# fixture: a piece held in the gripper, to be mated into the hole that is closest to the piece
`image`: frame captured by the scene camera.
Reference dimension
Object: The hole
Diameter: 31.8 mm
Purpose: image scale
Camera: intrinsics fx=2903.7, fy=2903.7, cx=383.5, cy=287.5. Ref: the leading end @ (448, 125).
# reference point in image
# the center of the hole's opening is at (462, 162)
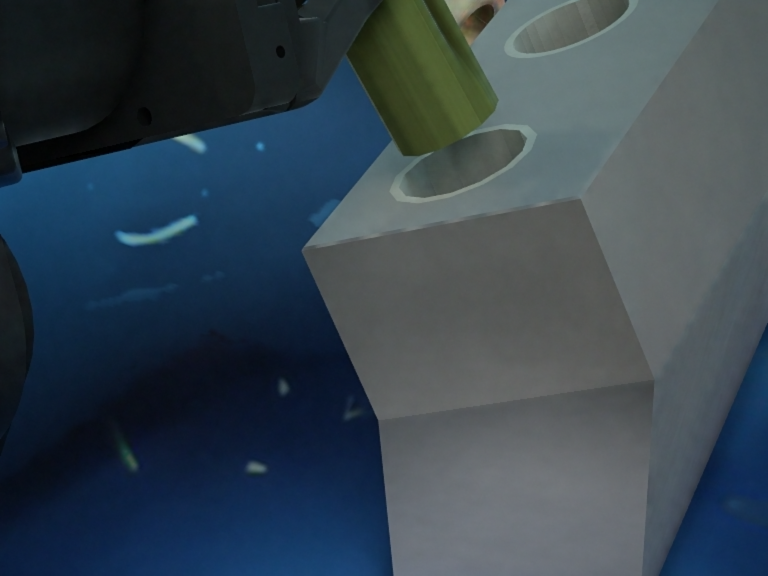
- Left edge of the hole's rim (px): (399, 189)
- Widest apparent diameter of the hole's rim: 136 px
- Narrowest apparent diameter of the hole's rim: 46 px
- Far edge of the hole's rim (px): (453, 141)
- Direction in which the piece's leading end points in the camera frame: [0.47, 0.81, 0.35]
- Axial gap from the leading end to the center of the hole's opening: 9.8 mm
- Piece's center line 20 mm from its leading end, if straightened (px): (415, 48)
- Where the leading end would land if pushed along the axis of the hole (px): (464, 162)
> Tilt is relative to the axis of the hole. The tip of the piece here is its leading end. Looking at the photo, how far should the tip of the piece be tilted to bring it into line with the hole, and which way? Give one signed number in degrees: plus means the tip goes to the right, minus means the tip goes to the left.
-6°
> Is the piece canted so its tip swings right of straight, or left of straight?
Right
